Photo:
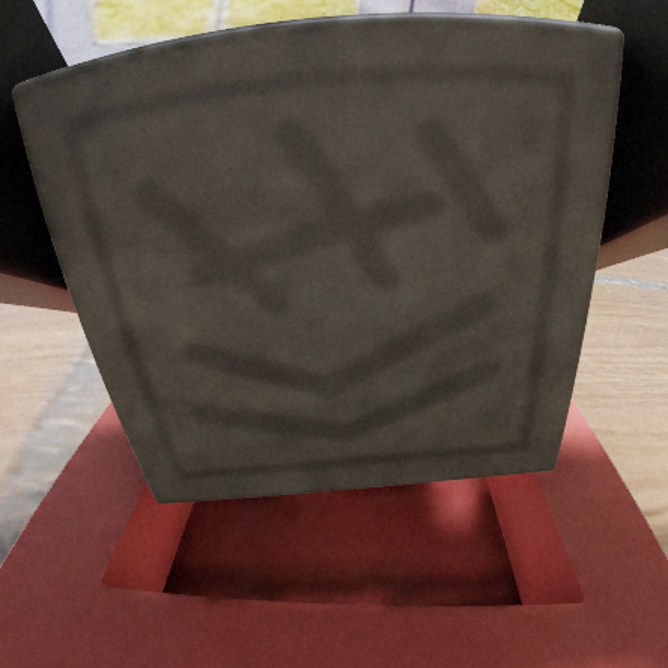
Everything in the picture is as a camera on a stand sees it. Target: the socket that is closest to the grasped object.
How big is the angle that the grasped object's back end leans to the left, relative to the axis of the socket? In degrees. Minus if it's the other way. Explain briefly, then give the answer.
Lower end at (347, 363)
50 mm back along its center line: (319, 36)
If it were straight, that would be at (368, 39)
The difference has a component of 45.6 px to the left
At about 7.77 px/mm, that's 45.6 / 7.77 = 5.9 mm
Its back end leans asin(5.9 / 50) = 7° that way, so its lower end points to the right
Final answer: 7

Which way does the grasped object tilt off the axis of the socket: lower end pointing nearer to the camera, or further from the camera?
Further

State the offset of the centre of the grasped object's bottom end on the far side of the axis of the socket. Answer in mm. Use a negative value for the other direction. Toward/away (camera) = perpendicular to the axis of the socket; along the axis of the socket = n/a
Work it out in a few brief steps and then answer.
Lower end at (347, 363), socket at (347, 450)
Gap along the axis ≈ 9.3 mm
Pushed straight in, it lands at (345, 413)
Its miss has a component of 36.9 px further from the camera
Scale that way ≈ 3.27 px/mm
Offset = 36.9 / 3.27 = 11.3 mm
Final answer: 11.3

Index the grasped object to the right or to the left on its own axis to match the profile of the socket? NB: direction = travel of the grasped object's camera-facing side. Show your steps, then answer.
Across its lower end, its midline runs from (192, 379) to (505, 352)
Matched to the socket, that would run from (194, 374) to (507, 356)
So it's rolled about 3° to the right
Final answer: Left

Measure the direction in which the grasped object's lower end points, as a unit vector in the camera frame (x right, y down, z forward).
[0.03, 0.73, 0.69]

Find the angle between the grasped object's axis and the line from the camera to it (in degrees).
56
